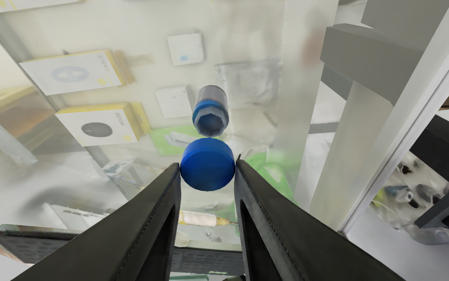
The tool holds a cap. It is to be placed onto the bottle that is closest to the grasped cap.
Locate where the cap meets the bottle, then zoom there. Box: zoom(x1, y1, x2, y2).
zoom(150, 70, 260, 180)
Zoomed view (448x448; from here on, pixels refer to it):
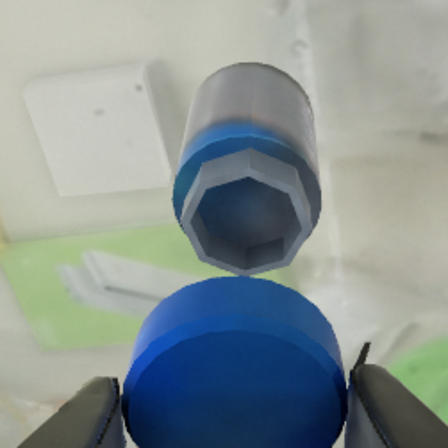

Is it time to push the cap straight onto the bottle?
No. Swing the cap's rear end 9° away from the viewer, pivoting on its leading end. Then slide it straight on.
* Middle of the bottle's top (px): (246, 226)
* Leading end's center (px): (237, 366)
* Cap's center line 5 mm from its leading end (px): (236, 391)
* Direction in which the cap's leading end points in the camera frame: [-0.06, -0.51, 0.86]
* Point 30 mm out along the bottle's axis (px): (239, 358)
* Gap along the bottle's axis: 32 mm
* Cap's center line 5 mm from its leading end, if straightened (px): (235, 395)
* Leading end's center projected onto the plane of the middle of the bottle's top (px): (245, 224)
